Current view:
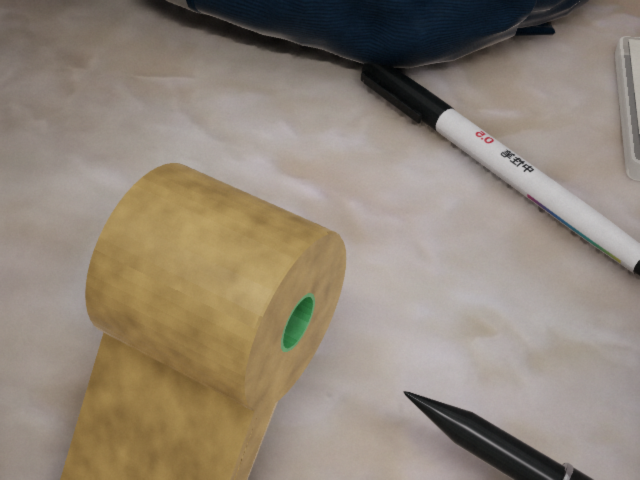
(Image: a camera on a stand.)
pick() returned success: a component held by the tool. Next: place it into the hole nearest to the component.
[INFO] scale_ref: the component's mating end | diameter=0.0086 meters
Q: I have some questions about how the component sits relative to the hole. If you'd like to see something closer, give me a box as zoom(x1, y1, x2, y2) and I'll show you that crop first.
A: zoom(230, 140, 570, 480)
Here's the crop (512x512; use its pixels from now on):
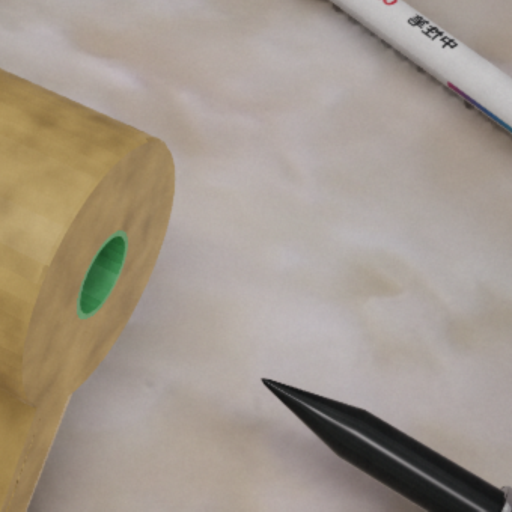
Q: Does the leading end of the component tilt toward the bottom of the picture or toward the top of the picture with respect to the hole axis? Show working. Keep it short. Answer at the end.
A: Leading end at [261, 378]
30 mm back along its center line: [431, 481]
If it were straight, that would be at [440, 466]
The difference has a component of 18.1 px toward the bottom of the picture
At about 6.7 px/mm, that's 18.1 / 6.7 = 2.7 mm
Its rear end leans asin(2.7 / 30) = 5° that way, so its leading end points toward the top of the picture
So: up
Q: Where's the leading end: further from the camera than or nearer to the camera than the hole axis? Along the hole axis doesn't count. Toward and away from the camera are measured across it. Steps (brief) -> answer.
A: Leading end at [261, 378], hole at [102, 275]
Gap along the axis ≈ 28.1 mm
Pushed straight in, it lands at [106, 302]
Its miss has a component of 15.0 px further from the camera
Scale that way ≈ 2.05 px/mm
Offset = 15.0 / 2.05 = 7.3 mm
So: further
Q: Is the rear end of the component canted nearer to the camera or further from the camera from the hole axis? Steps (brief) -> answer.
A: If it were straight, the component would be seen about 78° from end-on
It's seen about 92° from end-on
Its rear end leans 92 - 78 = 14° further from the camera, so its leading end points nearer to the camera
So: further
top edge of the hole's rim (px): [121, 236]
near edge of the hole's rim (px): [90, 268]
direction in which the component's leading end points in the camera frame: [-0.86, -0.51, 0.10]
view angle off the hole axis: 71 degrees
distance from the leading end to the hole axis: 8.2 mm
